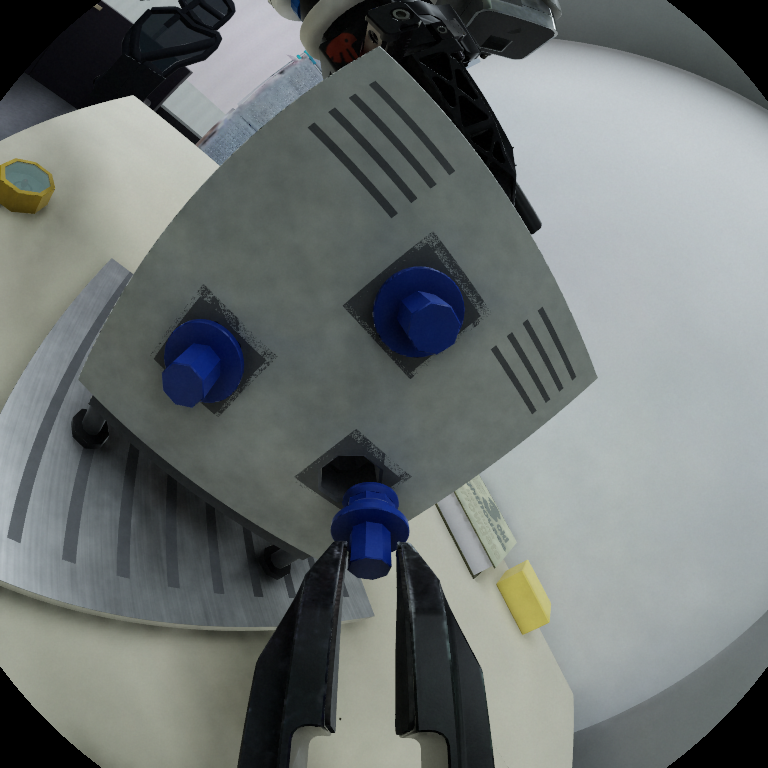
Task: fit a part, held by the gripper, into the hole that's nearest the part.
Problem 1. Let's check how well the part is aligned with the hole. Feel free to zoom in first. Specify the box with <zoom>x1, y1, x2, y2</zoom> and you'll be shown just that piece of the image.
<zoom>290, 420, 460, 590</zoom>
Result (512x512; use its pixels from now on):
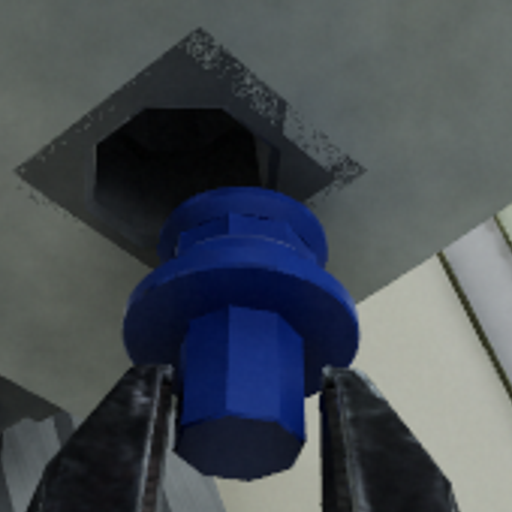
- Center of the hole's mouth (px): [180, 180]
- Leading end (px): [243, 235]
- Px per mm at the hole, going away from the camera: 6.8
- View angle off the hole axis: 42.8°
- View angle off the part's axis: 44.4°
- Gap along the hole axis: 3.3 mm
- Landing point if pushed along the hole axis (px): [240, 214]
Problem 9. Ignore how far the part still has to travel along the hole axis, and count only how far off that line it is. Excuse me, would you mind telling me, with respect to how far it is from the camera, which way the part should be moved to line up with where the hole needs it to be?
Nearer the camera
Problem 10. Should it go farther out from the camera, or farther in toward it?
Farther in toward the camera, 6.0 mm.
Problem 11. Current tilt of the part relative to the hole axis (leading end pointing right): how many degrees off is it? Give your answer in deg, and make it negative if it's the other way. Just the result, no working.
6.5
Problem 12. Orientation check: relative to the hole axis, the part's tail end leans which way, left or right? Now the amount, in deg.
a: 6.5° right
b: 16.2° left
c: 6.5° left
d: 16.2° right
c
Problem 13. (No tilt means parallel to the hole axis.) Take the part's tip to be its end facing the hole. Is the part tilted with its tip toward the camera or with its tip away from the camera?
It's tilted 2.0° with its tip away from the camera.
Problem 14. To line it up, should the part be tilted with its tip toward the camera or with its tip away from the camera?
Tilt it 2.0° with its tip toward the camera.
